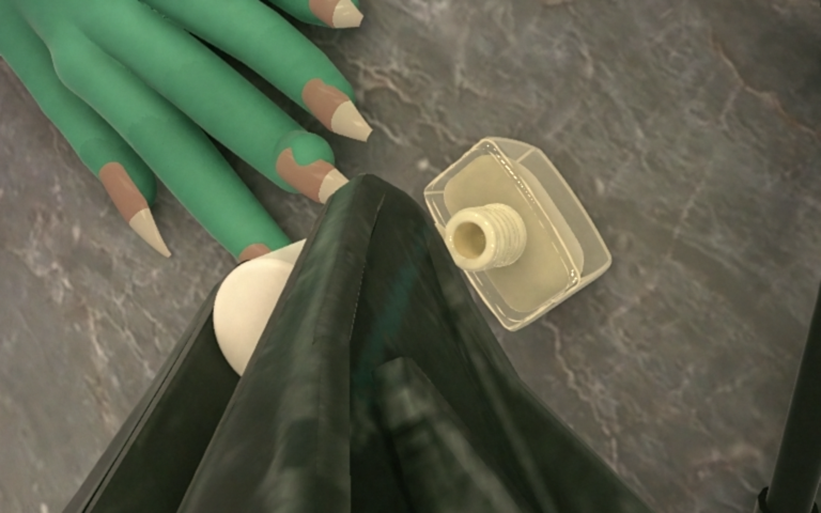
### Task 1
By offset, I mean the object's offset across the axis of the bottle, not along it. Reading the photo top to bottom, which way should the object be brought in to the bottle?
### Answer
Toward the bottom
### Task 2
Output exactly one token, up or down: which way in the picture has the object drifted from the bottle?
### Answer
up
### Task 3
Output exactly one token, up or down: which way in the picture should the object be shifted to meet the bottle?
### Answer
down
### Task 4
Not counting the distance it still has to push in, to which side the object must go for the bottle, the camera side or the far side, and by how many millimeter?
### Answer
To the camera side, 2 mm.
